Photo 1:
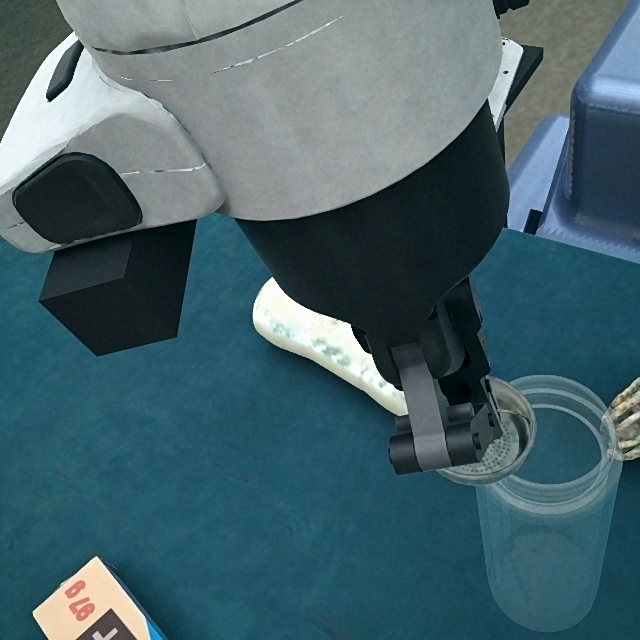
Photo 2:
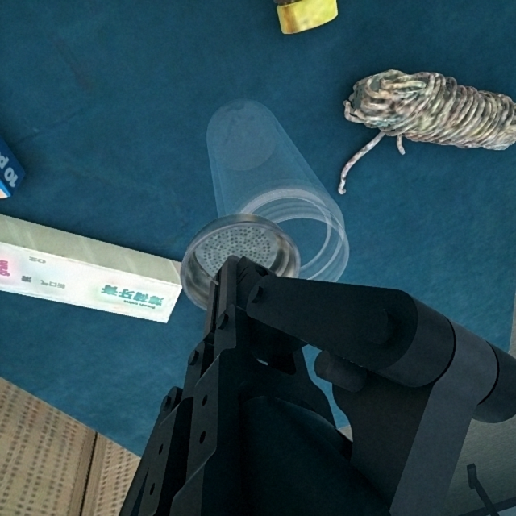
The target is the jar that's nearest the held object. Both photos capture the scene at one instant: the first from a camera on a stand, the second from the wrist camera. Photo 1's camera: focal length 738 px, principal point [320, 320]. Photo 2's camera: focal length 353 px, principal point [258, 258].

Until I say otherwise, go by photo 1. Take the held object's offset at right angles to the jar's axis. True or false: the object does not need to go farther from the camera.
False
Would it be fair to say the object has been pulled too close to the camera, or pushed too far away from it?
pulled
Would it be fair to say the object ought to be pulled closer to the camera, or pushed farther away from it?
pushed
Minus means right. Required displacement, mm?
-30 mm
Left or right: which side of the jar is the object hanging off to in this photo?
left
